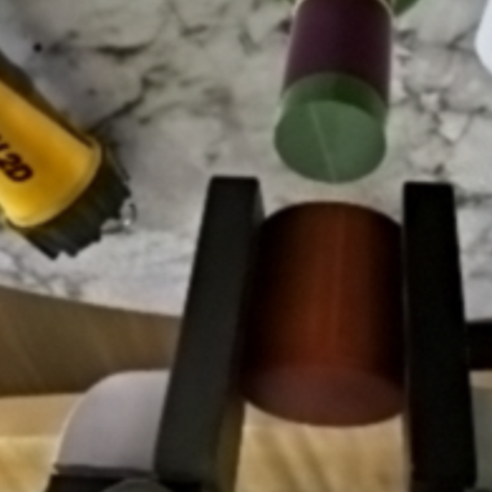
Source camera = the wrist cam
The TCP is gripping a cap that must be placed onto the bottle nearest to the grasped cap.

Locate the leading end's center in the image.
(333, 242)
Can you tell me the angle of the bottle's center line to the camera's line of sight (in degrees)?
45°
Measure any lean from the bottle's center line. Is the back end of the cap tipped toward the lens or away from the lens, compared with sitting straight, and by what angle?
Away from the lens, 9°
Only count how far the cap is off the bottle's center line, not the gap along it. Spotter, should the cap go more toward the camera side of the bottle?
No
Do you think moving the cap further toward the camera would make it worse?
Yes
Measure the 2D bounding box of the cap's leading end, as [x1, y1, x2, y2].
[256, 199, 411, 280]
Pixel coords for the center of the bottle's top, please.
(329, 144)
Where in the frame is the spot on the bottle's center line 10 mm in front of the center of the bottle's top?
(325, 186)
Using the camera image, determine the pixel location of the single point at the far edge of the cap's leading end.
(328, 280)
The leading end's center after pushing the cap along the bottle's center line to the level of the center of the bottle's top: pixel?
(342, 136)
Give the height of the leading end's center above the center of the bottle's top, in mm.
23 mm
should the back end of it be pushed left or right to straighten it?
left
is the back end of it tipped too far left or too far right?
right
